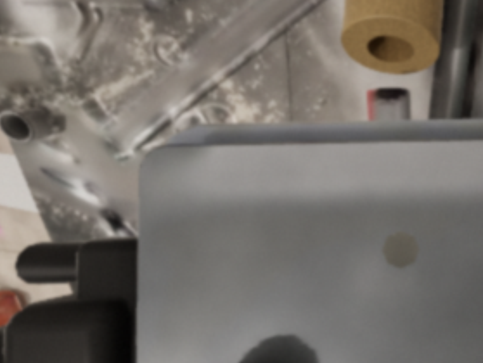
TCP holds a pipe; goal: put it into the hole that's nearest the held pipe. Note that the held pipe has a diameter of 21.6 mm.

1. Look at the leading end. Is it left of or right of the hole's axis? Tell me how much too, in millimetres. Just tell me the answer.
0.5 mm right

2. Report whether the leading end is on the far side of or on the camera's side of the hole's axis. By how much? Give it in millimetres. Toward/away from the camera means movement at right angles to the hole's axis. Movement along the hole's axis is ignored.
1.7 mm to the far side

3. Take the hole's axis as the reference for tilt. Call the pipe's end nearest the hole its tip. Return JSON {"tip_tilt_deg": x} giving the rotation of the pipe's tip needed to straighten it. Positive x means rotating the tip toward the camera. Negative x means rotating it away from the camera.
{"tip_tilt_deg": -14}

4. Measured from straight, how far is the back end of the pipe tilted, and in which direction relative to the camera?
14°, away from the camera

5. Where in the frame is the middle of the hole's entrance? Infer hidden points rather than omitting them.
(390, 50)

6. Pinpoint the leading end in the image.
(388, 92)

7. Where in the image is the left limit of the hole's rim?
(367, 46)

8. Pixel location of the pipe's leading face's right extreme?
(410, 91)

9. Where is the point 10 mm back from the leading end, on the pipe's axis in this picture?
(389, 112)

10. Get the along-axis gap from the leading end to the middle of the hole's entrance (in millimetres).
20.6

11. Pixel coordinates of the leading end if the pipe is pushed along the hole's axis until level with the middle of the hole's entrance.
(391, 52)

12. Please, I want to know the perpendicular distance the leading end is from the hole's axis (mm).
1.8

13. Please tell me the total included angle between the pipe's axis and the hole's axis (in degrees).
16
